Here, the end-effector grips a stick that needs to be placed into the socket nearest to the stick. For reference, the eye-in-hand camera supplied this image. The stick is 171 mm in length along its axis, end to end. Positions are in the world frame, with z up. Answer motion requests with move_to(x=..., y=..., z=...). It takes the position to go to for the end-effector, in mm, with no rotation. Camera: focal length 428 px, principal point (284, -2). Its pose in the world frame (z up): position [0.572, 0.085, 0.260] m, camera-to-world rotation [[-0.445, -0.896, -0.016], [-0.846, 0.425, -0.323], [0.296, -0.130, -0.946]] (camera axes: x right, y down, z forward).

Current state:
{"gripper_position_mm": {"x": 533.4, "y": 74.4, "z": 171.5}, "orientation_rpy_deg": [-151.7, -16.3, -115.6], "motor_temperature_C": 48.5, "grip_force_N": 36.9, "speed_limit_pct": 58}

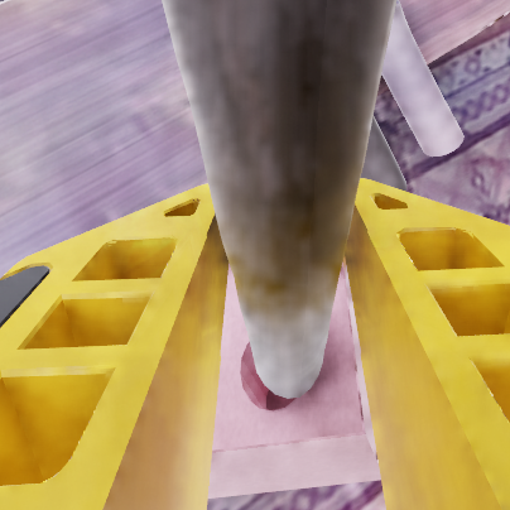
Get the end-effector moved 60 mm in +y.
move_to(x=533.4, y=134.4, z=171.5)

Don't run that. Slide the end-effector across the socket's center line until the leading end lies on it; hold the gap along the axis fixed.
move_to(x=534.8, y=79.8, z=168.8)
